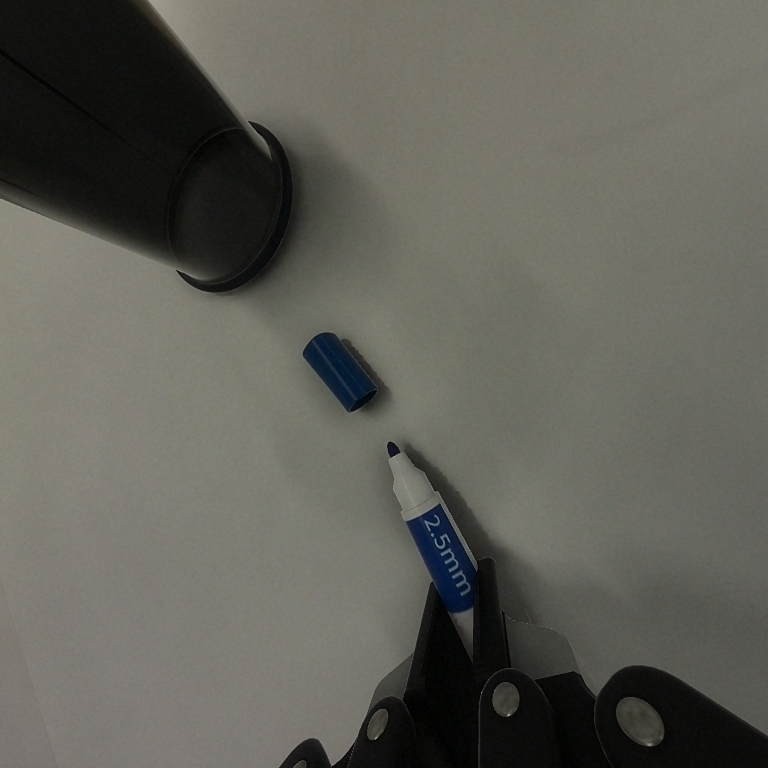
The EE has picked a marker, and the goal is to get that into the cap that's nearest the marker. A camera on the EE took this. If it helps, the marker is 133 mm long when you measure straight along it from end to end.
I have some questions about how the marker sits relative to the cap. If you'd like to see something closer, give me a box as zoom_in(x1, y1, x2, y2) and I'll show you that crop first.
zoom_in(270, 380, 440, 550)
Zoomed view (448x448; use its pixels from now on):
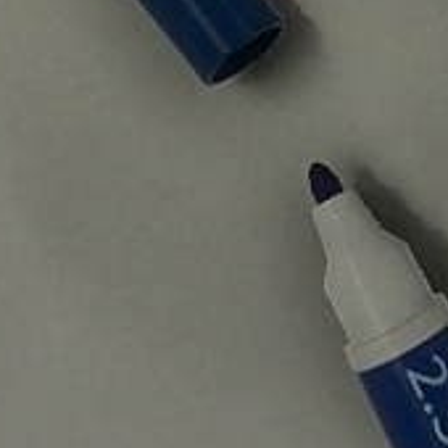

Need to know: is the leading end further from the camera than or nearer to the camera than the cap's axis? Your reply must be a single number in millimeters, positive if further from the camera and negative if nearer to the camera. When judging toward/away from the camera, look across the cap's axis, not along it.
-1

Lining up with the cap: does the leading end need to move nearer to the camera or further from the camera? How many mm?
Further, 1 mm

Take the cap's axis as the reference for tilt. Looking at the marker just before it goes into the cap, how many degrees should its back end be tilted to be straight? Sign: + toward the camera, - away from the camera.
-7°

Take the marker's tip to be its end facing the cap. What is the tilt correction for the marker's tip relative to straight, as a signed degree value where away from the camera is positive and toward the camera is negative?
-7°

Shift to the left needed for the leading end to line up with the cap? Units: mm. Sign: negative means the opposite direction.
-2

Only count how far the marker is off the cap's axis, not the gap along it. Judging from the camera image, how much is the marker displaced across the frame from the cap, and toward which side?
2 mm toward the left

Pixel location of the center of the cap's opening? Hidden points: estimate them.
(246, 54)

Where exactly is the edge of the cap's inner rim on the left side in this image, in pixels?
(212, 82)

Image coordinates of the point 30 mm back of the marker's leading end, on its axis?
(415, 364)

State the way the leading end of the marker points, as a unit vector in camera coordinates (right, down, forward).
[-0.45, -0.83, 0.34]

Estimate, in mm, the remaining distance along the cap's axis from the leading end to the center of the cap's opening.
19 mm

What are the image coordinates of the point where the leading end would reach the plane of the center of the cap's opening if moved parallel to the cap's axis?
(235, 63)

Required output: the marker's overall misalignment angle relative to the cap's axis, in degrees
13°

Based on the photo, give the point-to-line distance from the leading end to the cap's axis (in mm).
2 mm
